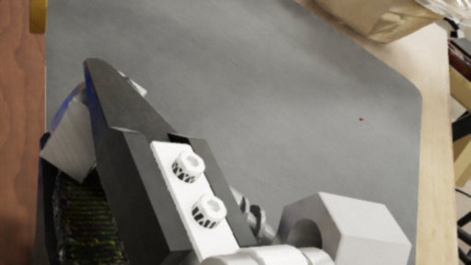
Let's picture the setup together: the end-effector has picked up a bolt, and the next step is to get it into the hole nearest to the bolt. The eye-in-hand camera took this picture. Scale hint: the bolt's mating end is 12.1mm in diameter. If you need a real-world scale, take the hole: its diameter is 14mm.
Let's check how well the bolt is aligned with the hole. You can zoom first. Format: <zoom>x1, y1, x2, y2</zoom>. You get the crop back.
<zoom>220, 135, 350, 265</zoom>
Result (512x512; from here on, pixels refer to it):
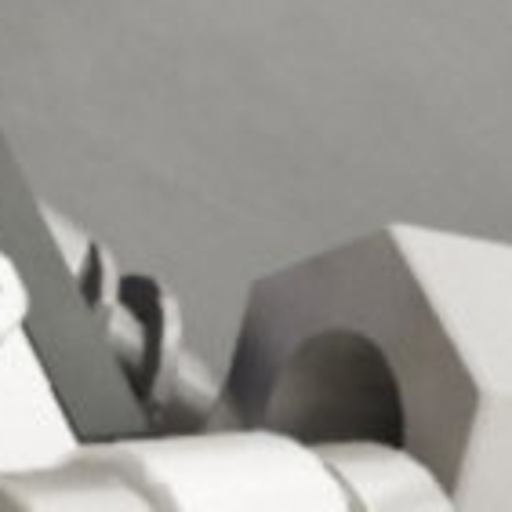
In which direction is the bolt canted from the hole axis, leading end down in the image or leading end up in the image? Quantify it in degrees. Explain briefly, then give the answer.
Leading end at (226, 441)
10 mm back along its center line: (102, 356)
If it were straight, that would be at (98, 424)
The difference has a component of 68.8 px up in the image
At about 15.93 px/mm, that's 68.8 / 15.93 = 4.3 mm
Its back end leans asin(4.3 / 10) = 25° that way, so its leading end points down in the image
Final answer: down, 25°
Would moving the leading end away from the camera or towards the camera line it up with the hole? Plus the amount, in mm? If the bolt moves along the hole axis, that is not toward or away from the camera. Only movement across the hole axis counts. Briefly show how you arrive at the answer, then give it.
Leading end at (226, 441), hole at (330, 439)
Gap along the axis ≈ 2.2 mm
Pushed straight in, it lands at (253, 444)
Its miss has a component of 75.6 px away from the camera
Scale that way ≈ 9.63 px/mm
Offset = 75.6 / 9.63 = 7.9 mm
Final answer: towards, 7.9 mm
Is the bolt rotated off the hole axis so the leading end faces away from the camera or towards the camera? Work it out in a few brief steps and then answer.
If it were straight, the bolt would be seen about 54° from end-on
It's seen about 72° from end-on
Its back end leans 72 - 54 = 18° away from the camera, so its leading end points towards the camera
Final answer: towards
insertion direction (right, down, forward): [0.84, 0.20, 0.50]
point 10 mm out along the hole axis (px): (201, 422)
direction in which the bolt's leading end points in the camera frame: [0.81, 0.57, 0.13]
